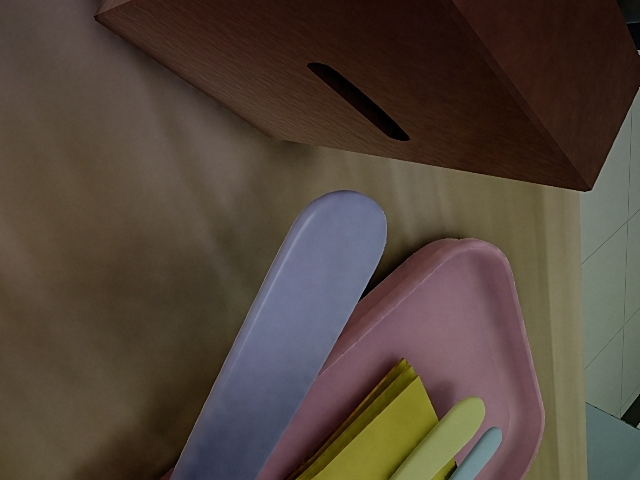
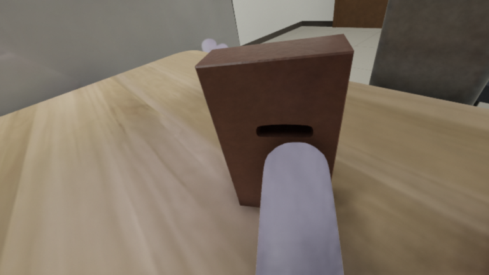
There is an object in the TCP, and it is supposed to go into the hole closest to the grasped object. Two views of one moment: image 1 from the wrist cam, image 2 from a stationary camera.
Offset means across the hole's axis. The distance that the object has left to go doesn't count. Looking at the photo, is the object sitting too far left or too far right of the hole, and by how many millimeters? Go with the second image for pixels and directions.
Too far right, 5.0 mm
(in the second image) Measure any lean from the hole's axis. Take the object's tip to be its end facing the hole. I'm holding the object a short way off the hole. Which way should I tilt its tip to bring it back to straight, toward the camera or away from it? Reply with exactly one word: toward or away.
away
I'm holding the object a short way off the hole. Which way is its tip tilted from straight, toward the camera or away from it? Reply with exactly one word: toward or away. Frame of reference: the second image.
toward
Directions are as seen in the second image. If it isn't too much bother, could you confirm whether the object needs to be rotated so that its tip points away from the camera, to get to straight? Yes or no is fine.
Yes
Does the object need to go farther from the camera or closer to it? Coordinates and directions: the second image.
Farther from the camera, by 5.3 mm.
